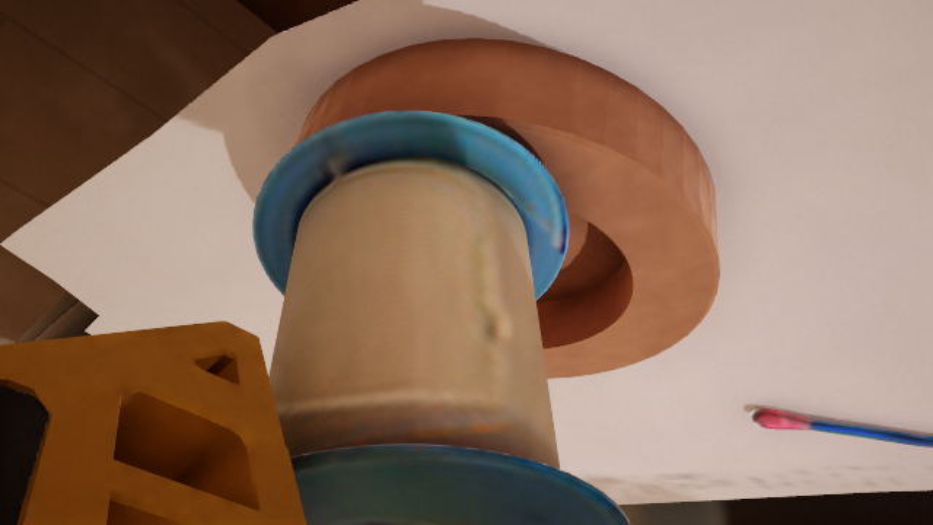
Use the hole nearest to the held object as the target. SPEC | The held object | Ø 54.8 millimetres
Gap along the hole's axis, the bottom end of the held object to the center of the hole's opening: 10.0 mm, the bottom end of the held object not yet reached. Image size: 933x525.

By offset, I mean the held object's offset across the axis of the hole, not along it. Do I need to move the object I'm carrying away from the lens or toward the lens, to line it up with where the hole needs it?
I need to move it away from the lens.

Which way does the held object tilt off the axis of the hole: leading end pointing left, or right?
left

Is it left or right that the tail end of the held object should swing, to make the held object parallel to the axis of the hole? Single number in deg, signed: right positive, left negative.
-9.5

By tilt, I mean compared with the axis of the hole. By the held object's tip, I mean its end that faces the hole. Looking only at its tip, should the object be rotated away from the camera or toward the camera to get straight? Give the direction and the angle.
Toward the camera, 12.2°

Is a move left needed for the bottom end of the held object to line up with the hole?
no

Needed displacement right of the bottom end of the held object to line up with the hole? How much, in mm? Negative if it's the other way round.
15
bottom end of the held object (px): (413, 242)
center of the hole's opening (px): (486, 281)
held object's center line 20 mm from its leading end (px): (411, 329)
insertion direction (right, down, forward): [0.16, -0.81, 0.56]
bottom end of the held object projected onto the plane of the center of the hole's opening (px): (423, 199)
